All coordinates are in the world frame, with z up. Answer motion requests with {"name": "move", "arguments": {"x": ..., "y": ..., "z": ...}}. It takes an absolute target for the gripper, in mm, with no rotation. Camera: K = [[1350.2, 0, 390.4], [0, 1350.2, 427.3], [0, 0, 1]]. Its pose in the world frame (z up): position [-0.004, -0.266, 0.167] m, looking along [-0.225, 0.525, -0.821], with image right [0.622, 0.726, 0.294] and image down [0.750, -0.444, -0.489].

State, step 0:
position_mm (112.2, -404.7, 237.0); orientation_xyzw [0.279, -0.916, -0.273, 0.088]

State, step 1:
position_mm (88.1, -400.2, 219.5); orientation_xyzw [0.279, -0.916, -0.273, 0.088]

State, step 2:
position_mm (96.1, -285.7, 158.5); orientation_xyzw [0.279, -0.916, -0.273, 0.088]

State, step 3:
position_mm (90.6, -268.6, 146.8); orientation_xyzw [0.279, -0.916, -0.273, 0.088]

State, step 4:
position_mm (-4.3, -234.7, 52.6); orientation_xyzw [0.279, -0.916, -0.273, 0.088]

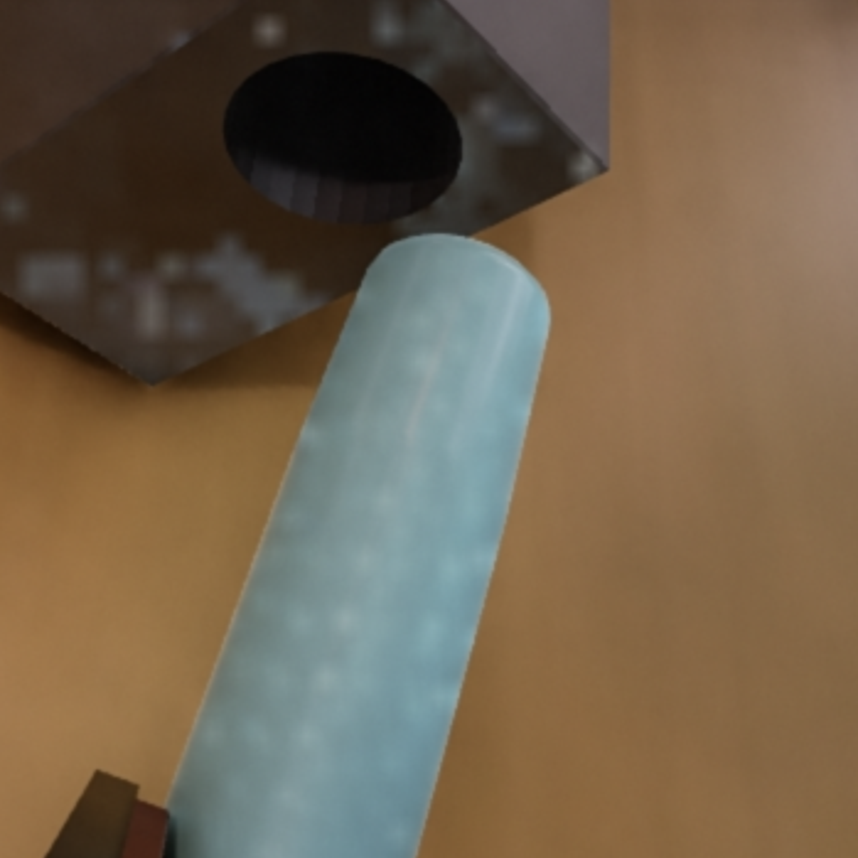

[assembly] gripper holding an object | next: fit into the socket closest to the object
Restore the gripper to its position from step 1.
{"name": "move", "arguments": {"x": 88.1, "y": -400.2, "z": 219.5}}
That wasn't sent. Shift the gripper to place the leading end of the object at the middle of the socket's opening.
{"name": "move", "arguments": {"x": -25.9, "y": -233.2, "z": 50.3}}
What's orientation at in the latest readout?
[0.279, -0.916, -0.273, 0.088]
